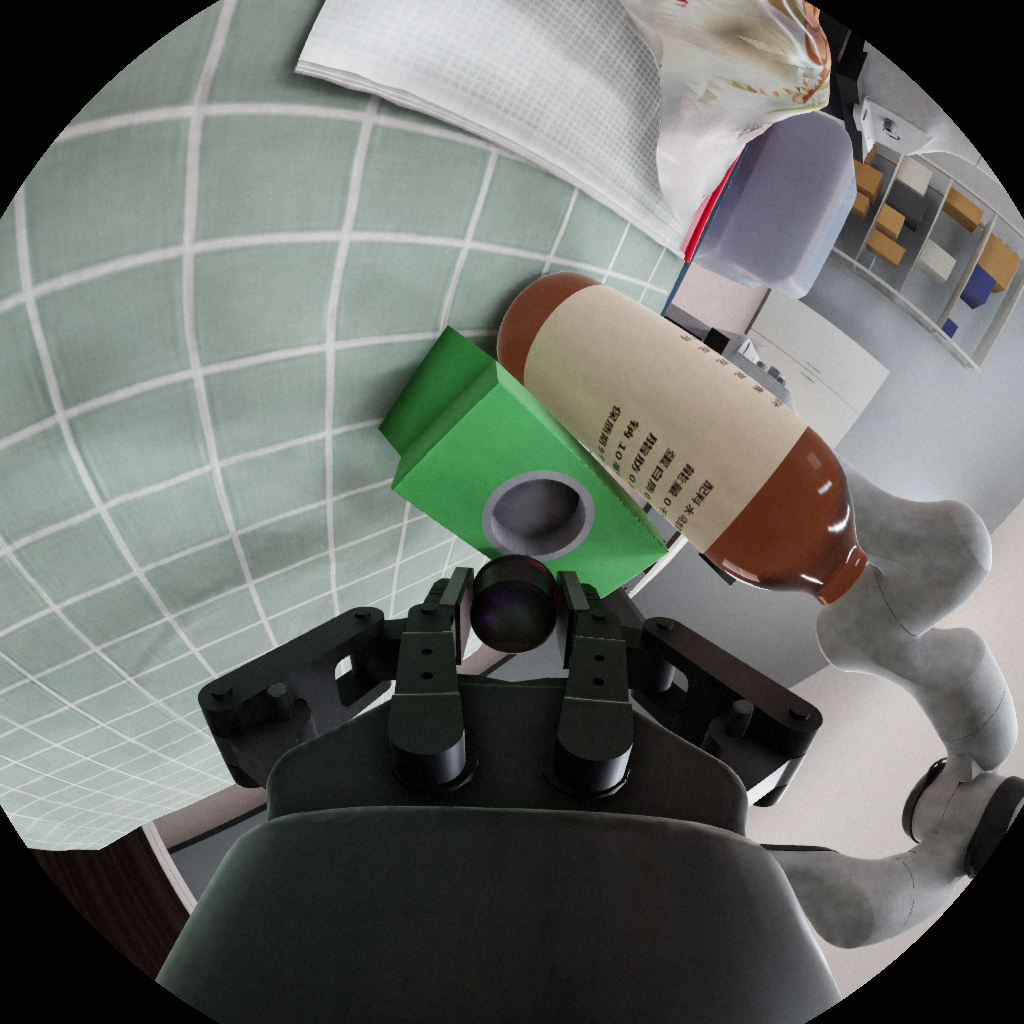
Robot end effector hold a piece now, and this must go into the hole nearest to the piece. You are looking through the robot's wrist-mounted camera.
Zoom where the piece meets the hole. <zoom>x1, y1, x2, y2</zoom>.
<zoom>420, 480, 650, 710</zoom>
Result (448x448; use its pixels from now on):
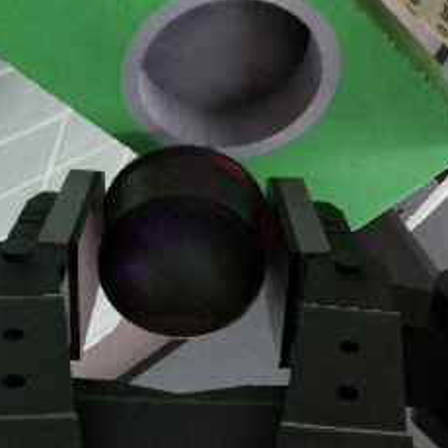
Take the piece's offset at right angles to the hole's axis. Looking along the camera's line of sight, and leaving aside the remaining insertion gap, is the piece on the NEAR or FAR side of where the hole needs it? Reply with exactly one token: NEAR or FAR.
FAR
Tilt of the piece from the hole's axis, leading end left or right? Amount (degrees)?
Right, 3°
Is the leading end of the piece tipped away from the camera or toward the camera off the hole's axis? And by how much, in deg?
Away, 20°
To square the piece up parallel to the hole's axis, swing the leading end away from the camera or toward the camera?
Toward
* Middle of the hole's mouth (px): [231, 78]
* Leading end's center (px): [184, 220]
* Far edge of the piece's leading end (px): [193, 289]
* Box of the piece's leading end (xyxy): [102, 143, 268, 289]
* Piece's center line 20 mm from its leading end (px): [180, 272]
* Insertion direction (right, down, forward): [-0.07, -0.58, 0.81]
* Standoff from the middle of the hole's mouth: 11.2 mm
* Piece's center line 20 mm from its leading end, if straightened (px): [192, 298]
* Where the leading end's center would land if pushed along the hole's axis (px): [181, 181]
